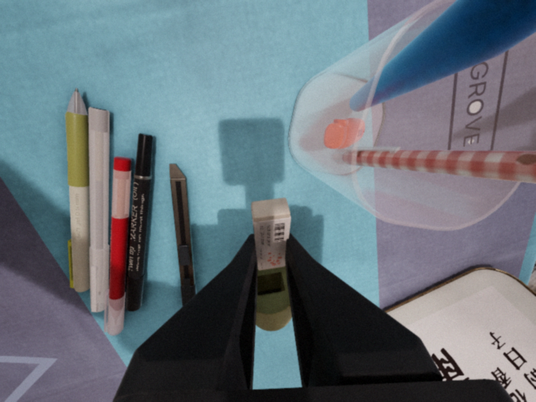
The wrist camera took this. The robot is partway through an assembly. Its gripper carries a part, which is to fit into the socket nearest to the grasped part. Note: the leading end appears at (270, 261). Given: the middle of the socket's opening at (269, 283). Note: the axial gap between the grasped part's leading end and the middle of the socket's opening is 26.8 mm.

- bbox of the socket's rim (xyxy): [254, 271, 285, 295]
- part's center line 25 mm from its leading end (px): (270, 239)
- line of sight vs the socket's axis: 21 degrees
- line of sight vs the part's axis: 26 degrees
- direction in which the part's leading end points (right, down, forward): [0.01, 0.66, 0.75]
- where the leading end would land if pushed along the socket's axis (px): (271, 279)
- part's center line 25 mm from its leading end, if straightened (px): (269, 239)

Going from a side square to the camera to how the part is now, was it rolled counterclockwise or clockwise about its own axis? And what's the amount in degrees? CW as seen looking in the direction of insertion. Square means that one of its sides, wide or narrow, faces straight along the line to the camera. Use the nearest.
9 degrees counterclockwise

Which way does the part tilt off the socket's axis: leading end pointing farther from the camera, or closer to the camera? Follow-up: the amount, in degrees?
0 degrees

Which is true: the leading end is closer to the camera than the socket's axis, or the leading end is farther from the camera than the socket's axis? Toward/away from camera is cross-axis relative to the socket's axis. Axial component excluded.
farther

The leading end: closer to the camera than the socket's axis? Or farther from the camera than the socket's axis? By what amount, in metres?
0.0026 m farther

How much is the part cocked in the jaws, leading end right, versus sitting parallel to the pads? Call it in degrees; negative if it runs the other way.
-1

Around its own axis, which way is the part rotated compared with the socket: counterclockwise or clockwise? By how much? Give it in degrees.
0 degrees
